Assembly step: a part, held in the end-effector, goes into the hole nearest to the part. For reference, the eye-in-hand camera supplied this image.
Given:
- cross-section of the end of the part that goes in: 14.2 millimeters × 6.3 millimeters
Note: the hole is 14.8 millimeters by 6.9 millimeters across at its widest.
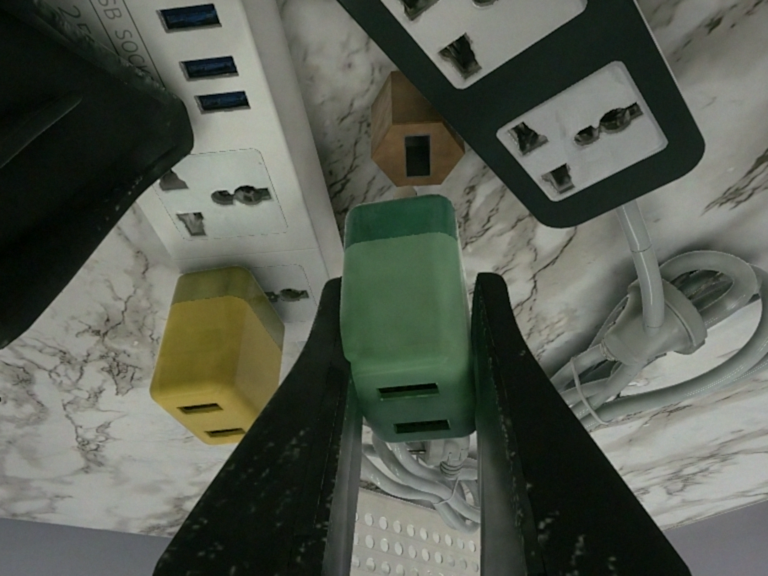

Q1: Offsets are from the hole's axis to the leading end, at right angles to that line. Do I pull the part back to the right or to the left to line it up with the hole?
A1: right

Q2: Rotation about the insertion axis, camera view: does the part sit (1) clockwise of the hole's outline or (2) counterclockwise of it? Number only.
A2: 2

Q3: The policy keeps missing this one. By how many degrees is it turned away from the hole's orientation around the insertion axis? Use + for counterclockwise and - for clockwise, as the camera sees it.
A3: 8°

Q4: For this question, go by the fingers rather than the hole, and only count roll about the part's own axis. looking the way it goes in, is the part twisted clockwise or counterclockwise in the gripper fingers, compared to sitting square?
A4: counterclockwise

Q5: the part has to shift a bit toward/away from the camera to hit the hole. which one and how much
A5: toward, 5.4 mm
